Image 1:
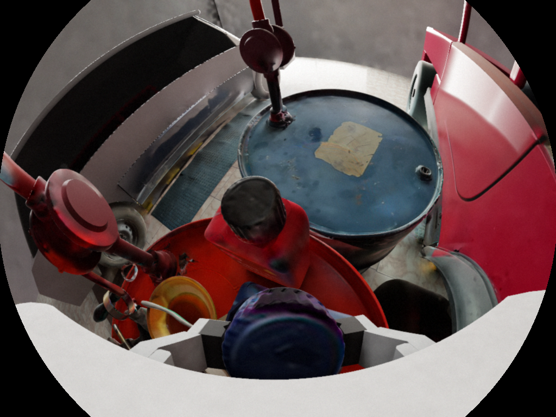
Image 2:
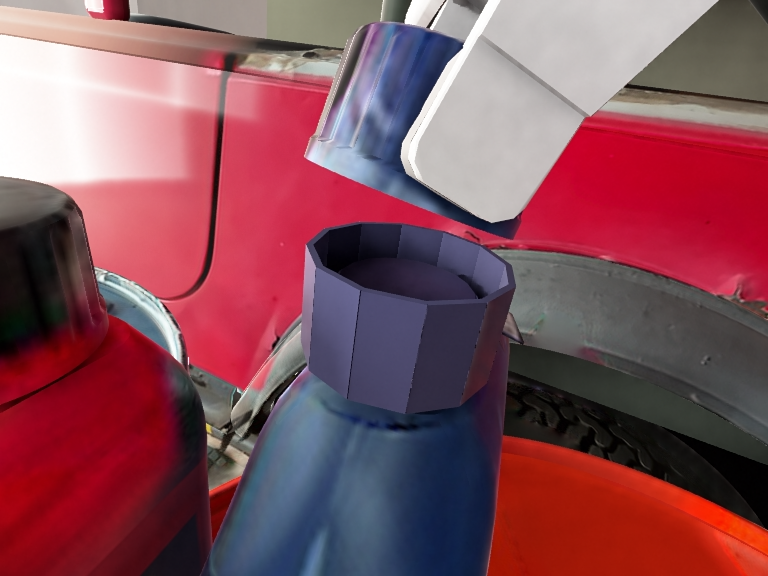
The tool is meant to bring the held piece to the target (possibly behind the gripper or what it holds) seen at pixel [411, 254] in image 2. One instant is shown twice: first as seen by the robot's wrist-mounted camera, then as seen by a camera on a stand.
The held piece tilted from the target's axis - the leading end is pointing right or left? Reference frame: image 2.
left
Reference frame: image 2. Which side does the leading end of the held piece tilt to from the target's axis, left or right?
left
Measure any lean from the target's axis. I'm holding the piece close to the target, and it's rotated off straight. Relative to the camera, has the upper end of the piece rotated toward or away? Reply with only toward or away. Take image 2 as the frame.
away
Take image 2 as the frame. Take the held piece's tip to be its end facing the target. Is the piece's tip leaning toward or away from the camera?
It's leaning toward the camera.
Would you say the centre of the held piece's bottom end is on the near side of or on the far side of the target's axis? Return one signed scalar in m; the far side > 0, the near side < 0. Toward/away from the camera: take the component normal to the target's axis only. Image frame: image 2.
+0.0126
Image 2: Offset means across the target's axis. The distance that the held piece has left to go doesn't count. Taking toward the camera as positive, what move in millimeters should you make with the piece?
12.6 mm
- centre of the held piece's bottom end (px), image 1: (282, 334)
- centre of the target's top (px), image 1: (260, 332)
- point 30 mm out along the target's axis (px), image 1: (242, 339)
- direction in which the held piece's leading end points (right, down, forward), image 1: [0.00, 0.28, 0.96]
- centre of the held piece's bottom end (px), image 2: (409, 197)
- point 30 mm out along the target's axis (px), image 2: (440, 94)
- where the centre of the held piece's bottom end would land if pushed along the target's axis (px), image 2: (403, 233)
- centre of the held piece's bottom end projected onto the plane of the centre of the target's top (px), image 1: (284, 332)
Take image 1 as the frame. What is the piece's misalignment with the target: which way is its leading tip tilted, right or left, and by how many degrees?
Left, 9 degrees
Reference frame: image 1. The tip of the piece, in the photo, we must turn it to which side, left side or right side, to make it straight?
right
